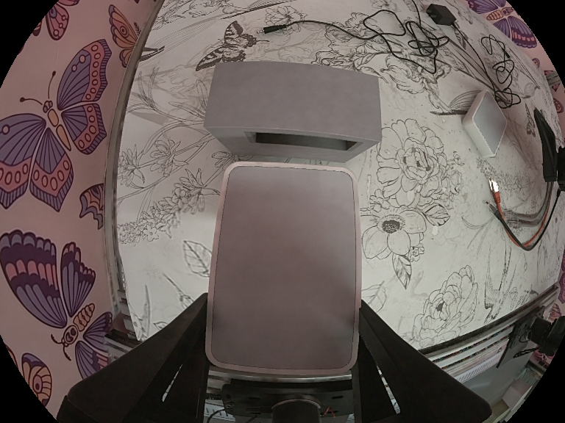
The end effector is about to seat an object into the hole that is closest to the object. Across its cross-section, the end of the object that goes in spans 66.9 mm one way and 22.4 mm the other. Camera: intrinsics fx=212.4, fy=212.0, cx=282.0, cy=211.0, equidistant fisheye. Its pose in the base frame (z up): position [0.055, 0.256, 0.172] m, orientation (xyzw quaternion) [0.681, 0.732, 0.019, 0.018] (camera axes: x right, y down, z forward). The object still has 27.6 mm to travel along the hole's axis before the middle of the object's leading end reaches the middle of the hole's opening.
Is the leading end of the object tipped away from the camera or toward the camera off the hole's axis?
away
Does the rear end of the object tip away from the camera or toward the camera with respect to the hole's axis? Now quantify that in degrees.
toward, 22°
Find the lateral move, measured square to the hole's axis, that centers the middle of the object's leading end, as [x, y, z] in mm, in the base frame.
[0.0, 7.9, -30.7]
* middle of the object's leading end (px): [290, 173]
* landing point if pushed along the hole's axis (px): [294, 125]
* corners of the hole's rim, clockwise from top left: [250, 132], [357, 142], [346, 150], [255, 142]
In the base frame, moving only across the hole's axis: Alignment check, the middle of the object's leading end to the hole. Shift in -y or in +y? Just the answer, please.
+y
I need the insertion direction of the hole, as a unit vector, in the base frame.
[-1.00, 0.00, 0.00]
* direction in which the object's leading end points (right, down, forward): [0.06, -0.94, 0.32]
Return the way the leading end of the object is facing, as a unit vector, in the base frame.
[-0.93, -0.01, -0.37]
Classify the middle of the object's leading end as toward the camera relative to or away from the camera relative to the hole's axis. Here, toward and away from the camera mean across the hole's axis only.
toward
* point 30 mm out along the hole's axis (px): [300, 183]
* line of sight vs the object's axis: 61°
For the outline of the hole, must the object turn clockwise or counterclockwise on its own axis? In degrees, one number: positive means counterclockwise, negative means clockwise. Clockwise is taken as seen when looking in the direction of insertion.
-1
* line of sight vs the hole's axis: 74°
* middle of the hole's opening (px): [303, 141]
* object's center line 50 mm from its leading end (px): [286, 267]
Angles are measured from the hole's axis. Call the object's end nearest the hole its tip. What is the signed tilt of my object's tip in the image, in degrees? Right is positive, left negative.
-2°
